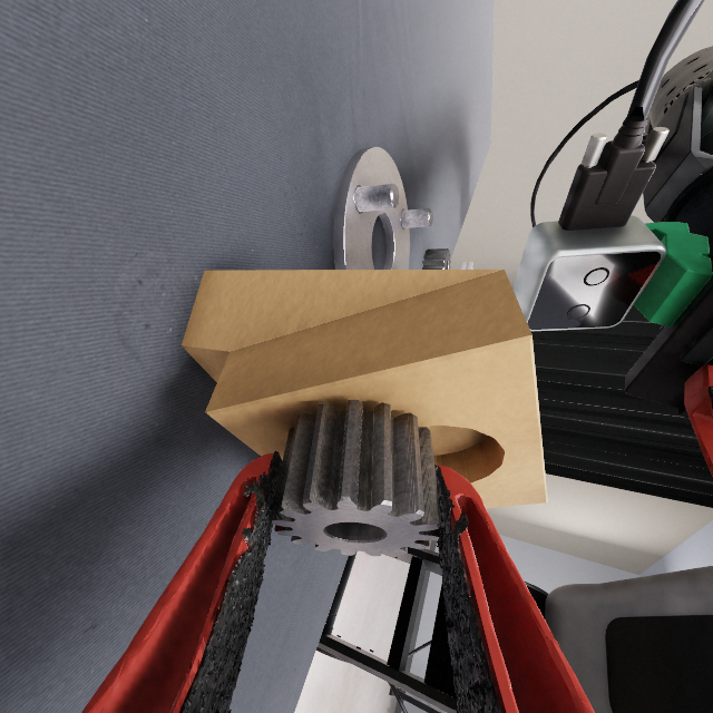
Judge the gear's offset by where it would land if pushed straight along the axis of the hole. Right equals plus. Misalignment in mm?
-22.6 mm

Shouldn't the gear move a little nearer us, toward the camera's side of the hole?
No
